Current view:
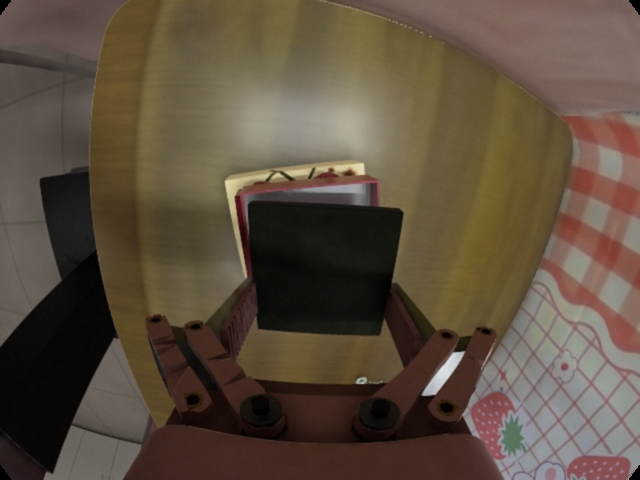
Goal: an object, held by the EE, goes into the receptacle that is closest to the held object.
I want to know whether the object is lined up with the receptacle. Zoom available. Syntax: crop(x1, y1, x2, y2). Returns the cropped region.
crop(160, 120, 410, 370)
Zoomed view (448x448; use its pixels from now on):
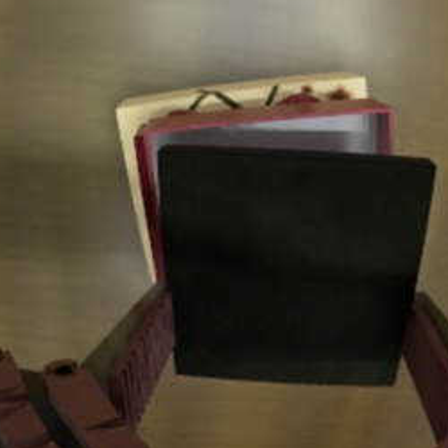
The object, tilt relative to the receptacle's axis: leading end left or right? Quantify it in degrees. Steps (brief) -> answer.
Leading end at [290, 273]
10 mm back along its center line: [289, 290]
If it were straight, that would be at [297, 289]
The difference has a component of 6.9 px left
At about 3.38 px/mm, that's 6.9 / 3.38 = 2.0 mm
Its rear end leans asin(2.0 / 10) = 12° that way, so its leading end points right
Answer: right, 12 deg
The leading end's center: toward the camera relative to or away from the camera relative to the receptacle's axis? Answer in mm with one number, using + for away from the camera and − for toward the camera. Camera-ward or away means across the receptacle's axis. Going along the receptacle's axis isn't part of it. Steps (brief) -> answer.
Leading end at [290, 273], receptacle at [280, 238]
Gap along the axis ≈ 18.5 mm
Pushed straight in, it lands at [281, 247]
Its miss has a component of 8.9 px away from the camera
Scale that way ≈ 2.57 px/mm
Offset = 8.9 / 2.57 = 3.5 mm
Answer: 3.5
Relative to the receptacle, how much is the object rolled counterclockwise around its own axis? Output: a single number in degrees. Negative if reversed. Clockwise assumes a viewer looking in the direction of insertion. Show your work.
Across its leading end, its midline runs from [170, 265] to [411, 278]
Matched to the receptacle, that would run from [172, 275] to [412, 268]
So it's rolled about 6° clockwise
Answer: -6
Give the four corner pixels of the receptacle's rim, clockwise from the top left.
[146, 134], [390, 111], [383, 317], [184, 347]
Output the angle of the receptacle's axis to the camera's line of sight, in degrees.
27 deg
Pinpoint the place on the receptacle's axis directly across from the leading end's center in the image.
[289, 263]
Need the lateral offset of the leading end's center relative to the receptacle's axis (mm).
3.6 mm
